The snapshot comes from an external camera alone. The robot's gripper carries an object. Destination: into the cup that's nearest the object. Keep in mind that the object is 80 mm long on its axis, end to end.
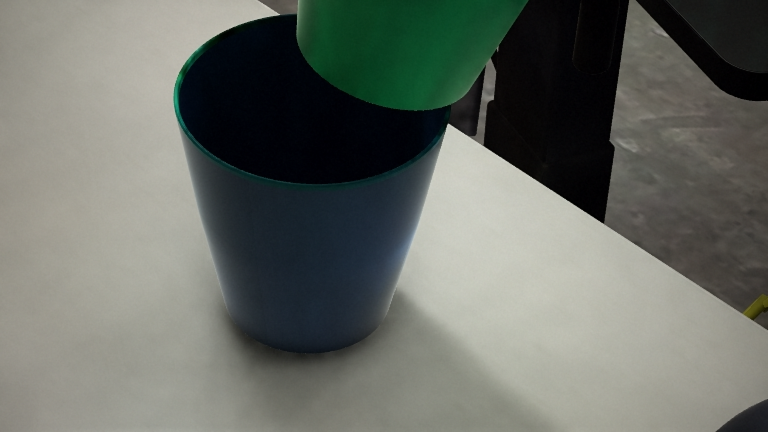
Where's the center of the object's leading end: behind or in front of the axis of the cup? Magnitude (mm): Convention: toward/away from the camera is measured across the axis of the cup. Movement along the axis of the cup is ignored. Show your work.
Bottom at [386, 52], cup at [312, 95]
Gap along the axis ≈ 15.0 mm
Pushed straight in, it lands at [383, 93]
Its miss has a component of 4.8 px away from the viewer
Scale that way ≈ 2.18 px/mm
Offset = 4.8 / 2.18 = 2.2 mm
Answer: behind, 2.2 mm
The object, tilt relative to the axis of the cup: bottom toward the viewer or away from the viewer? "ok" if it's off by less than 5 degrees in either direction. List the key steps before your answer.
Bottom at [386, 52]
10 mm back along its center line: [395, 23]
If it were straight, that would be at [387, 23]
The difference has a component of 0.8 px away from the viewer
At about 2.14 px/mm, that's 0.8 / 2.14 = 0.4 mm
Its rear end leans asin(0.4 / 10) = 2° that way, so its bottom points toward the viewer
Answer: ok
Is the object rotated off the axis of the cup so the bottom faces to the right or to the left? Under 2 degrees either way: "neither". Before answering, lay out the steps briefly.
Bottom at [386, 52]
10 mm back along its center line: [395, 23]
If it were straight, that would be at [387, 23]
The difference has a component of 7.5 px to the right
At about 3.59 px/mm, that's 7.5 / 3.59 = 2.1 mm
Its rear end leans asin(2.1 / 10) = 12° that way, so its bottom points to the left
Answer: left
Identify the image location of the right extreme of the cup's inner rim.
[447, 101]
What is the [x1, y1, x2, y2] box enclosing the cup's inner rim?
[177, 15, 446, 183]
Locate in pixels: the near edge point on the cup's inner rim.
[306, 183]
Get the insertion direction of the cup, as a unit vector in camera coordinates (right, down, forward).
[-0.05, 0.74, 0.67]
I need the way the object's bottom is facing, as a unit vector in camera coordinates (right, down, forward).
[-0.26, 0.74, 0.62]
